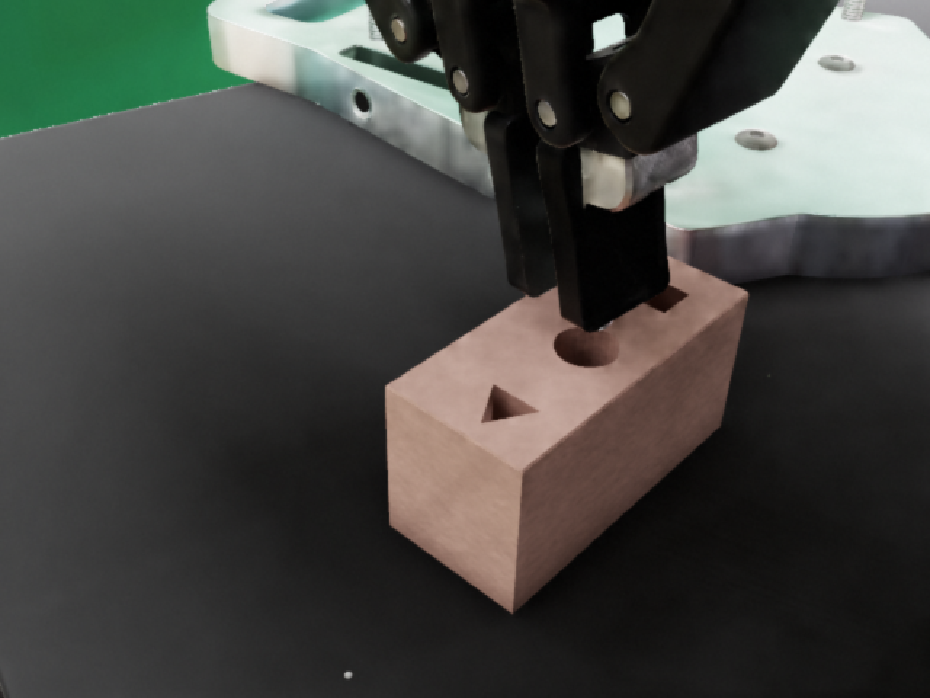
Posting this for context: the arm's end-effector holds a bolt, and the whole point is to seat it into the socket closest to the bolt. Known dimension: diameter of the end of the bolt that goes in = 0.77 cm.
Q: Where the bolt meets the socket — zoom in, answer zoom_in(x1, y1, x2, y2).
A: zoom_in(520, 240, 670, 390)
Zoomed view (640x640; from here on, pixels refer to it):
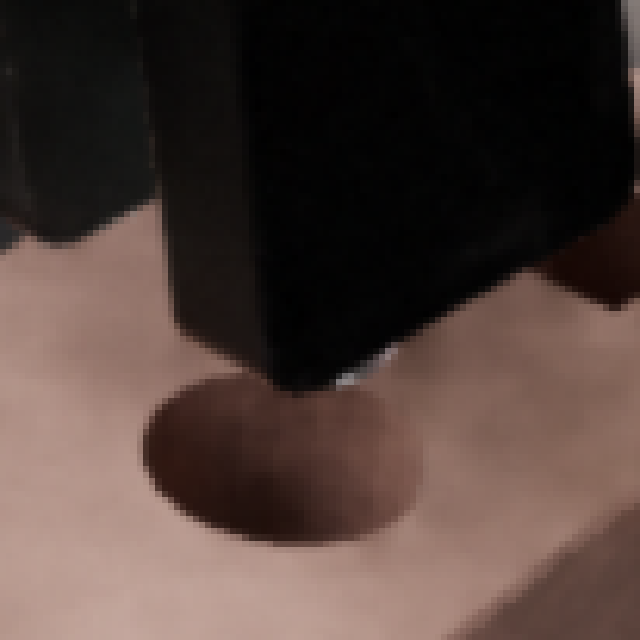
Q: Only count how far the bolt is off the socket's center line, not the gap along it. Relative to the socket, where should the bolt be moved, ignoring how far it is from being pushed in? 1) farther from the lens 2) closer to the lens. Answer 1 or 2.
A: 2
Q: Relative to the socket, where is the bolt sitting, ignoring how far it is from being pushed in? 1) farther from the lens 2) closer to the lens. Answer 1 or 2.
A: 1
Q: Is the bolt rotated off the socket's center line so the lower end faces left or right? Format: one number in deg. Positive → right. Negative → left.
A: 10
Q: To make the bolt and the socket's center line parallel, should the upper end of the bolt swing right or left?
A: Right
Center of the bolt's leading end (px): (314, 342)
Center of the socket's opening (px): (285, 455)
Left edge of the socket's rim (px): (141, 440)
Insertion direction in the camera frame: [-0.02, 0.79, 0.61]
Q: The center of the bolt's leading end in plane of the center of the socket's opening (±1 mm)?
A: Yes
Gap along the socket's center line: 0.7 mm
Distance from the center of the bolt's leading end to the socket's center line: 8.1 mm
